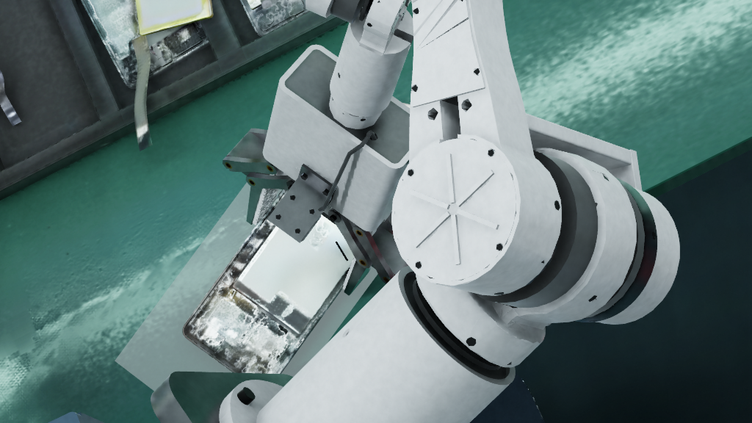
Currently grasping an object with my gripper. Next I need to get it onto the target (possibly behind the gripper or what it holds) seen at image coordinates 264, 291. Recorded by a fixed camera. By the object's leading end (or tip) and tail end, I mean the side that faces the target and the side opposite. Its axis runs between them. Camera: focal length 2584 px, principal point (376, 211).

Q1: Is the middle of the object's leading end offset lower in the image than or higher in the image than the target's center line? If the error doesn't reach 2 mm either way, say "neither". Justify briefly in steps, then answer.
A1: Leading end at (286, 275), target at (264, 291)
Gap along the axis ≈ 10.2 mm
Pushed straight on, it lands at (290, 278)
Its miss has a component of 12.1 px up in the image
Scale that way ≈ 1.38 px/mm
Offset = 12.1 / 1.38 = 8.8 mm
So: higher

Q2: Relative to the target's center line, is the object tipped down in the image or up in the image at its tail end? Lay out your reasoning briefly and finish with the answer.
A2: Leading end at (286, 275)
10 mm back along its center line: (285, 274)
If it were straight, that would be at (283, 273)
The difference has a component of 1.2 px down in the image
At about 1.39 px/mm, that's 1.2 / 1.39 = 0.9 mm
Its tail end leans asin(0.9 / 10) = 5° that way, so its leading end points up in the image
So: down

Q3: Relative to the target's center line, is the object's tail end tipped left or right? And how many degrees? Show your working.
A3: Leading end at (286, 275)
10 mm back along its center line: (285, 274)
If it were straight, that would be at (283, 273)
The difference has a component of 2.0 px right
At about 1.38 px/mm, that's 2.0 / 1.38 = 1.4 mm
Its tail end leans asin(1.4 / 10) = 8° that way, so its leading end points left
So: 8 deg right

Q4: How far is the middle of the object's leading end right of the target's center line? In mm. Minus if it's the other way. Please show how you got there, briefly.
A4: Leading end at (286, 275), target at (264, 291)
Gap along the axis ≈ 10.2 mm
Pushed straight on, it lands at (290, 278)
Its miss has a component of 26.2 px right
Scale that way ≈ 1.36 px/mm
Offset = 26.2 / 1.36 = 19.3 mm
So: 19.3

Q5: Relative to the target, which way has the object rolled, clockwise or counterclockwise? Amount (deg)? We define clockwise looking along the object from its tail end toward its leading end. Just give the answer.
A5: 1 deg counterclockwise
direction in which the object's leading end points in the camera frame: [0.08, 0.14, 0.99]
